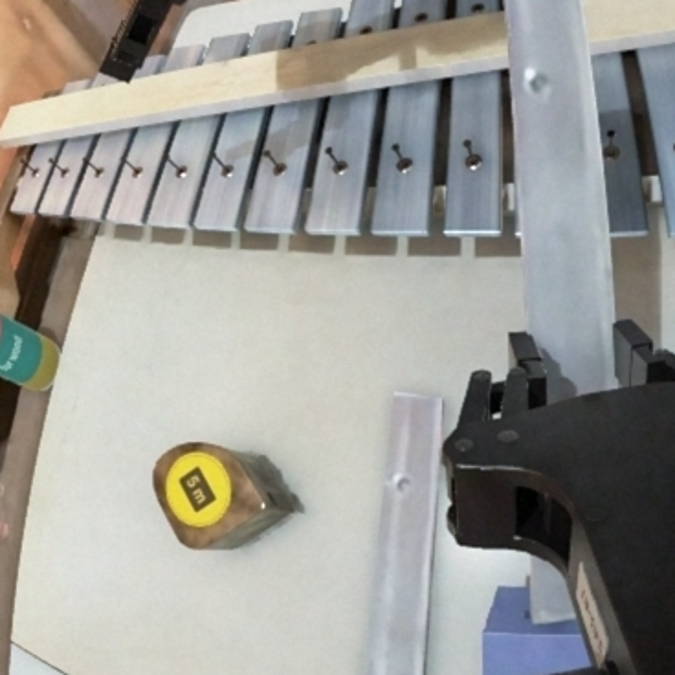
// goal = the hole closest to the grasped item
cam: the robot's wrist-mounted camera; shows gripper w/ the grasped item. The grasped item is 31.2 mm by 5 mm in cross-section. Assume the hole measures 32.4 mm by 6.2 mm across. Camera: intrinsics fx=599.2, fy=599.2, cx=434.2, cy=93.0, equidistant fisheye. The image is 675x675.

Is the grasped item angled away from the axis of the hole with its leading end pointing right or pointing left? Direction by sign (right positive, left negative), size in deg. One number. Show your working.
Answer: Leading end at [574, 617]
50 mm back along its center line: [576, 506]
If it were straight, that would be at [578, 506]
The difference has a component of 2.2 px left
At about 2.95 px/mm, that's 2.2 / 2.95 = 0.7 mm
Its tail end leans asin(0.7 / 50) = 1° that way, so its leading end points right
=> 1
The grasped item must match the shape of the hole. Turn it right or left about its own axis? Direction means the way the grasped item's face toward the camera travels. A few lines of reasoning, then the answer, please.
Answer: Across its leading end, its midline runs from [532, 623] to [615, 609]
Matched to the hole, that would run from [532, 617] to [617, 615]
So it's rolled about 16° right
=> Left
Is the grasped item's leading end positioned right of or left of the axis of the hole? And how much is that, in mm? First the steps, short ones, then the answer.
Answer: Leading end at [574, 617], hole at [566, 614]
Gap along the axis ≈ 4.5 mm
Pushed straight in, it lands at [574, 626]
Its miss has a component of 8.9 px right
Scale that way ≈ 2.71 px/mm
Offset = 8.9 / 2.71 = 3.3 mm
=> Right, 3.3 mm
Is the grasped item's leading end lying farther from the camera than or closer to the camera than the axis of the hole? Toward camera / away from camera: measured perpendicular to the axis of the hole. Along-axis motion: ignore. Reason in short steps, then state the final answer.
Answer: Leading end at [574, 617], hole at [566, 614]
Gap along the axis ≈ 4.5 mm
Pushed straight in, it lands at [574, 626]
Its miss has a component of 11.4 px closer to the camera
Scale that way ≈ 1.44 px/mm
Offset = 11.4 / 1.44 = 7.9 mm
=> Closer
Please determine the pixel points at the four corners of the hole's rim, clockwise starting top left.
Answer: [524, 610], [609, 609], [609, 618], [522, 618]
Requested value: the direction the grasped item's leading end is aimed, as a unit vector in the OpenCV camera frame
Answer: [0.05, 0.97, -0.24]
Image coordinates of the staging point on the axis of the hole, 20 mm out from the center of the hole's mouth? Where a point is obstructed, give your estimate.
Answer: [567, 575]
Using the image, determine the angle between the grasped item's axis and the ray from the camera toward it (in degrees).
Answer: 53°
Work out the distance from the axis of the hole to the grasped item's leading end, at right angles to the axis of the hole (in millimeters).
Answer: 8.5 mm
